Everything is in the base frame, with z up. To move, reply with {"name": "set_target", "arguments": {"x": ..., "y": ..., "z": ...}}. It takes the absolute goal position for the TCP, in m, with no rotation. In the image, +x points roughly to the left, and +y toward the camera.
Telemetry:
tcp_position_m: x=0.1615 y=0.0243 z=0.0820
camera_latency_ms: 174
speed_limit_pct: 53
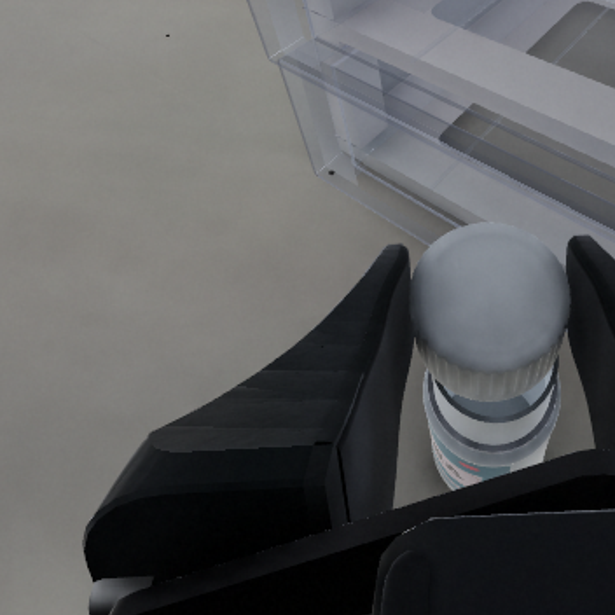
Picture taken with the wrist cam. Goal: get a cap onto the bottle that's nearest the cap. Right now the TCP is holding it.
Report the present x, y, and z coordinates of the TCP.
x=0.1615 y=0.0243 z=0.0820
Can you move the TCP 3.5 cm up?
{"name": "set_target", "arguments": {"x": 0.1615, "y": 0.0243, "z": 0.1170}}
